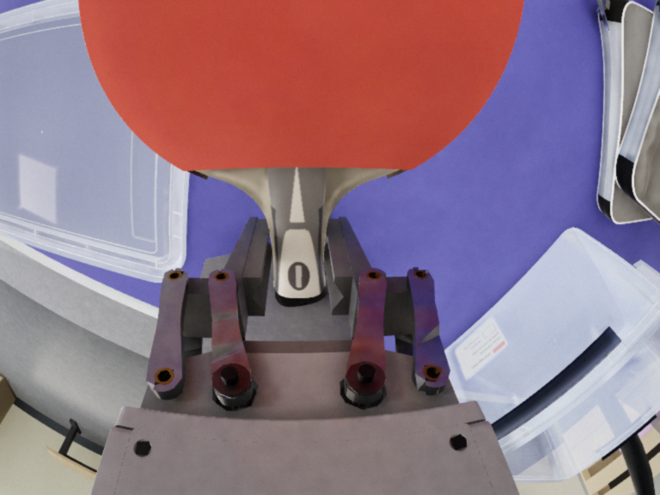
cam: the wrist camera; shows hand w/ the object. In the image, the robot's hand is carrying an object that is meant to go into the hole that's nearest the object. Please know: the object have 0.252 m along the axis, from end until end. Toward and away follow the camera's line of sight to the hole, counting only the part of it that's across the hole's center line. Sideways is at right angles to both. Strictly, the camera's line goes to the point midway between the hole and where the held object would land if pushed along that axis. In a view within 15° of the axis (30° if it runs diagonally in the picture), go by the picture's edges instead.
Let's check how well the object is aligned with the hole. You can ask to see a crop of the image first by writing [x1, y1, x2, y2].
[180, 110, 390, 320]
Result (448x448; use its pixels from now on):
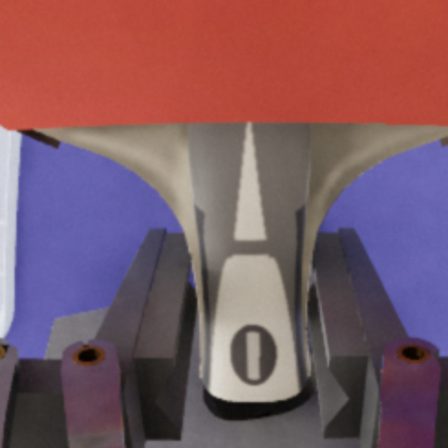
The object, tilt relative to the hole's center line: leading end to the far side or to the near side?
far side
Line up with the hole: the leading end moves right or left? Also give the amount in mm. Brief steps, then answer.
Leading end at (254, 370), hole at (260, 382)
Gap along the axis ≈ 6.4 mm
Pushed straight in, it lands at (260, 382)
Its miss has a component of 0.4 px left
Scale that way ≈ 3.11 px/mm
Offset = 0.4 / 3.11 = 0.1 mm
So: right, 0.1 mm
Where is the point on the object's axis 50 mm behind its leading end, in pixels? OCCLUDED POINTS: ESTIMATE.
(251, 266)
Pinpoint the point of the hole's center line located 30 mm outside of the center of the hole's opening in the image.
(232, 320)
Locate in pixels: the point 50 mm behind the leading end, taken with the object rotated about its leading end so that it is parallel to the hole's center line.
(202, 253)
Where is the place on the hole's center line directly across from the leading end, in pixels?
(255, 370)
